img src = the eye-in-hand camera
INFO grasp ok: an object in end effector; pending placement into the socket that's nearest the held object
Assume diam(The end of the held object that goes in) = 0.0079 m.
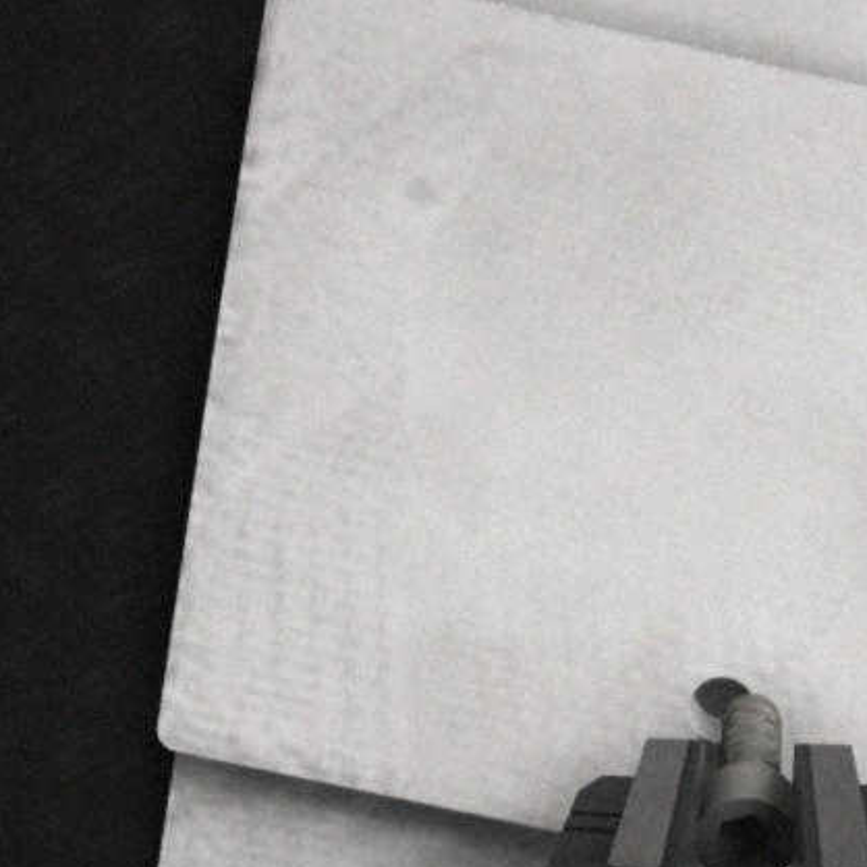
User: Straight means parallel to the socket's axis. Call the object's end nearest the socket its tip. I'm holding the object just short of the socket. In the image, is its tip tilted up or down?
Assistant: Up

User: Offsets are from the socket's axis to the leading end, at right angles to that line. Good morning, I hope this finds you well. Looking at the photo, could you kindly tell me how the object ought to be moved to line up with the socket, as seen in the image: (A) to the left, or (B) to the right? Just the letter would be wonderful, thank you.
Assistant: A

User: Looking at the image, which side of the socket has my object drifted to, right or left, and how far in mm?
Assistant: Right, 4 mm

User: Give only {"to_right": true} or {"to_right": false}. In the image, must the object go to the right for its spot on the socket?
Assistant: {"to_right": false}
